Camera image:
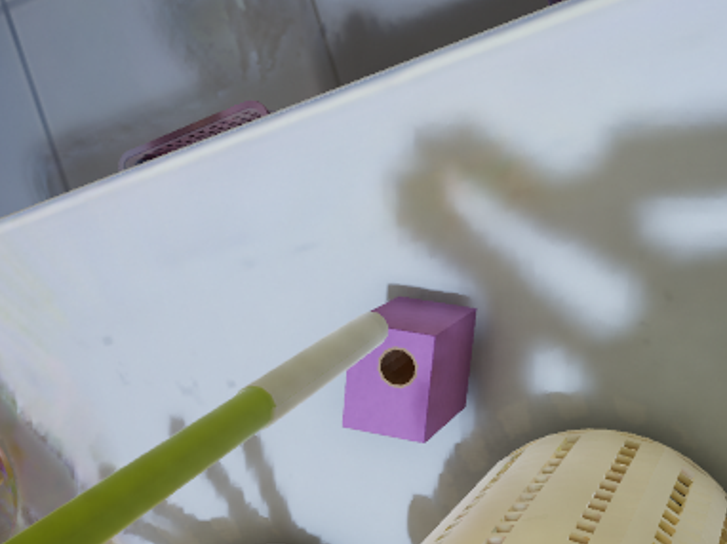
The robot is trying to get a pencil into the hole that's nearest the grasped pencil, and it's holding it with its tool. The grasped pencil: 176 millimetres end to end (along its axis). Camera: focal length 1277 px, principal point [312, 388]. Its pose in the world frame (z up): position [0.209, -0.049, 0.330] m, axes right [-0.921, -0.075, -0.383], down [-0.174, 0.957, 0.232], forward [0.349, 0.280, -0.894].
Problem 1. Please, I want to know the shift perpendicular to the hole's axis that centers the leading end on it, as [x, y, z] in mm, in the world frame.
[8.7, 20.8, 0.0]

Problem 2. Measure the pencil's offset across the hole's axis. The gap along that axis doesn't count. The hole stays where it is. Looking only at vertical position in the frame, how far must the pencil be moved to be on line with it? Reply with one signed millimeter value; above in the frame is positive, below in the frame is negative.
-20.1 mm

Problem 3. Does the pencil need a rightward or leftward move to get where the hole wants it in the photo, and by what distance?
Leftward, 10.3 mm

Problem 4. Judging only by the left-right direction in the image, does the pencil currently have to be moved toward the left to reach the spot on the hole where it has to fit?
Yes

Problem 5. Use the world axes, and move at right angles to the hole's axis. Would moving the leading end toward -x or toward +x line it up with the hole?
+x

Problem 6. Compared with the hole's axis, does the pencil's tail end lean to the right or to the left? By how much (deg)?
2° right

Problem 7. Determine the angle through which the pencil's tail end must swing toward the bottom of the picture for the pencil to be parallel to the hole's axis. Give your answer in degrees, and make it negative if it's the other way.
-1

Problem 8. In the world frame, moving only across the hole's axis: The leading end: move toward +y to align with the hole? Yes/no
Yes

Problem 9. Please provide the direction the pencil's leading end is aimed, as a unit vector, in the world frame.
[0.03, -0.02, -1.00]
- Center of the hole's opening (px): [397, 367]
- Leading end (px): [373, 327]
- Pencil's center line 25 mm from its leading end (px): [332, 355]
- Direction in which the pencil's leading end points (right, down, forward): [0.36, -0.26, 0.90]
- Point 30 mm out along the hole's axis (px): [355, 396]
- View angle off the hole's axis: 23°
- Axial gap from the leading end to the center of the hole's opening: 46.7 mm
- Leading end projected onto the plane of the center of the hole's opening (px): [439, 290]
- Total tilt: 2°
